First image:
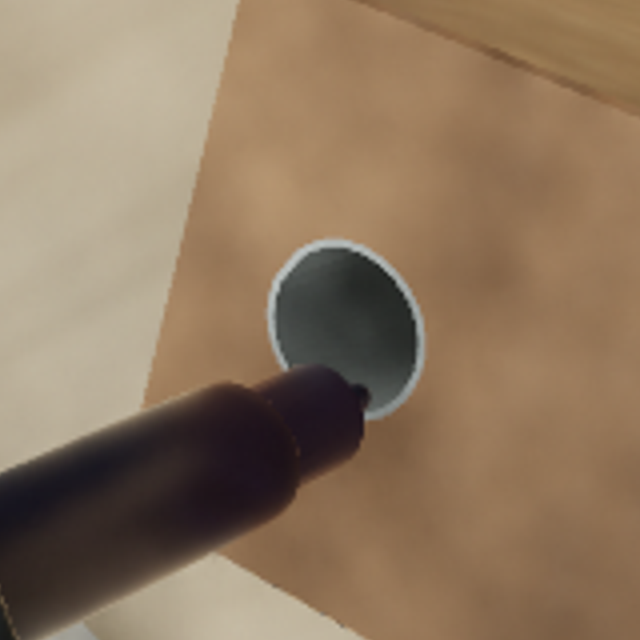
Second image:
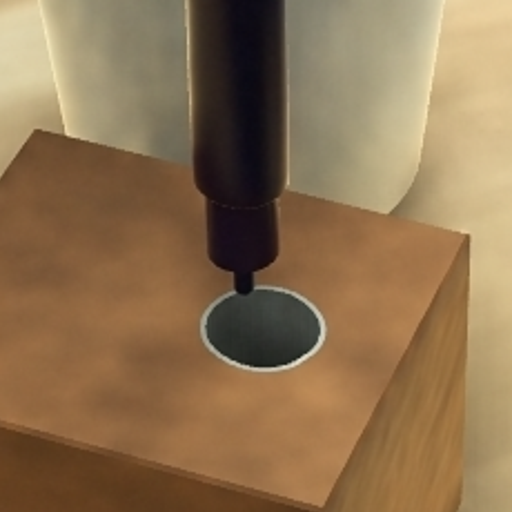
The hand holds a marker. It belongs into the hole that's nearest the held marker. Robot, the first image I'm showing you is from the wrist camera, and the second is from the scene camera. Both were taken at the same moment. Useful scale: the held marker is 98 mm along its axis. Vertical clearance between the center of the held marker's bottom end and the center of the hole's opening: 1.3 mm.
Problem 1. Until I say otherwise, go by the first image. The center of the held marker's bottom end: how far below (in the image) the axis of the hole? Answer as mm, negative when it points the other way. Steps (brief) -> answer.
Leading end at (363, 394), hole at (344, 331)
Gap along the axis ≈ 1.3 mm
Pushed straight in, it lands at (371, 390)
Its miss has a component of 65.2 px down in the image
Scale that way ≈ 11.52 px/mm
Offset = 65.2 / 11.52 = 5.7 mm
So: 5.7
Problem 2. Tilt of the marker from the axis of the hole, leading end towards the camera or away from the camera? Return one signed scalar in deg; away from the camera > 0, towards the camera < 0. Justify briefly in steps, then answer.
If it were straight, the marker would be seen about 35° from end-on
It's seen about 35° from end-on
Its tail end leans 35 - 35 = 0°
So: 0
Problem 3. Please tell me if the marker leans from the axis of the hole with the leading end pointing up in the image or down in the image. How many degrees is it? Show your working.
Leading end at (363, 394)
30 mm back along its center line: (159, 493)
If it were straight, that would be at (156, 489)
The difference has a component of 5.4 px down in the image
At about 13.1 px/mm, that's 5.4 / 13.1 = 0.4 mm
Its tail end leans asin(0.4 / 30) = 1° that way, so its leading end points up in the image
So: 1° up
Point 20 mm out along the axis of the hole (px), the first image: (211, 386)
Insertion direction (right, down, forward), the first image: [0.62, -0.30, 0.72]
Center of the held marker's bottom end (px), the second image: (244, 293)
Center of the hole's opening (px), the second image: (262, 328)
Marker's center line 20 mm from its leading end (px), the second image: (240, 172)
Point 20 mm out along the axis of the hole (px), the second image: (260, 208)
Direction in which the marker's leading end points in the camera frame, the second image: [0.01, 0.78, 0.62]
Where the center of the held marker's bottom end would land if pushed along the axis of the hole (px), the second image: (244, 301)
